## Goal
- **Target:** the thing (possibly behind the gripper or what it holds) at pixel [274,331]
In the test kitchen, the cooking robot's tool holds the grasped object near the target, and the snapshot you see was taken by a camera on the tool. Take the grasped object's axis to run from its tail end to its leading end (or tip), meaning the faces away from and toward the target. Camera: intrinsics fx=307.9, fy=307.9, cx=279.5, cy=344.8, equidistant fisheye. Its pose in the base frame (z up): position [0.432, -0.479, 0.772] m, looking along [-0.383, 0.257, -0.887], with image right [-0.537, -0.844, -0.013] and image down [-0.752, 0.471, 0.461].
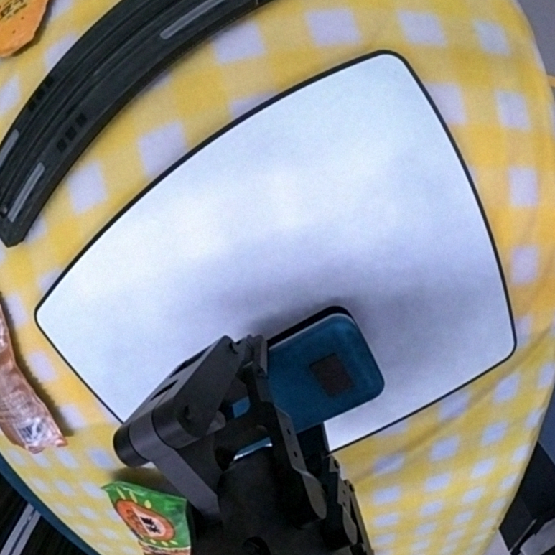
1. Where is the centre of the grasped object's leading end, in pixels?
(280, 378)

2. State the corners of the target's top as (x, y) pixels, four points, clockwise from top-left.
(28, 315), (395, 43), (519, 353), (207, 499)

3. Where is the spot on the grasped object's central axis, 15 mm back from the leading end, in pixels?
(279, 393)

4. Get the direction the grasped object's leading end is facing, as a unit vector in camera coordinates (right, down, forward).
[0.03, -0.49, 0.87]

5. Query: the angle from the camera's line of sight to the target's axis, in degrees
24.9

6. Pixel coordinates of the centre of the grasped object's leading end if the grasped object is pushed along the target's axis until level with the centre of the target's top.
(280, 369)

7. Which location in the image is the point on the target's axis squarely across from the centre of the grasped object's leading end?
(274, 339)

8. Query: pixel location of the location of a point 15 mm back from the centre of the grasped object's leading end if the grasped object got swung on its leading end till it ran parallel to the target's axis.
(279, 393)

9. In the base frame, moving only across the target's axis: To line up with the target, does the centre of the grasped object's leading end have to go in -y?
Yes

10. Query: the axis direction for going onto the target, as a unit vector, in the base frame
[0.00, 0.00, -1.00]

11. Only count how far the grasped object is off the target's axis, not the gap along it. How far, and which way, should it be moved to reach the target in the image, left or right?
4.5 mm left

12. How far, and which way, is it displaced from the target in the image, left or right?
4.5 mm right

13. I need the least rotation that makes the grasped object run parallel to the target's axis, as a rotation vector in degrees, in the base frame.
[2, 1, 0]

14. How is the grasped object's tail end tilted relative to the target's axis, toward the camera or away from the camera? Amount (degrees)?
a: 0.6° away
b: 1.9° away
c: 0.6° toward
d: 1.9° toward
b

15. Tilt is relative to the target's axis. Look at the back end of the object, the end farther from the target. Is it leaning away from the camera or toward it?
Away

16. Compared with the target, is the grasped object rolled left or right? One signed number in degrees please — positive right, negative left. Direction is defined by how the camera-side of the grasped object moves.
0.4

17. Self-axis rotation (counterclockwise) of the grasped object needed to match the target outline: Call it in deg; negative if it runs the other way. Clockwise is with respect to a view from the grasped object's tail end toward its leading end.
0.4

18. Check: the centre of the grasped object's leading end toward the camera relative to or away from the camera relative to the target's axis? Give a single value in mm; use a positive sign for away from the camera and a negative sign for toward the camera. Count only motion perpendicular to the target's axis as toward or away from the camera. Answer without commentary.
26.5

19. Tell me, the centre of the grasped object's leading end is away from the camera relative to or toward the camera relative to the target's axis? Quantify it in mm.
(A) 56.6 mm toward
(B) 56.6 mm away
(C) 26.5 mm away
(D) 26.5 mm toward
C

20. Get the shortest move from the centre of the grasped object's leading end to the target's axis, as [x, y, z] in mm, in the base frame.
[24.4, -11.4, 0.0]

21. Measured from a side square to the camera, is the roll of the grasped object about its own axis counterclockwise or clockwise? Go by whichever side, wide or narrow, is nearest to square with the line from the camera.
Counterclockwise

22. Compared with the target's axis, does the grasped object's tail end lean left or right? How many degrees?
0.8° left

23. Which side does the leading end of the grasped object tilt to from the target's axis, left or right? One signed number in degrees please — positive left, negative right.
-0.8
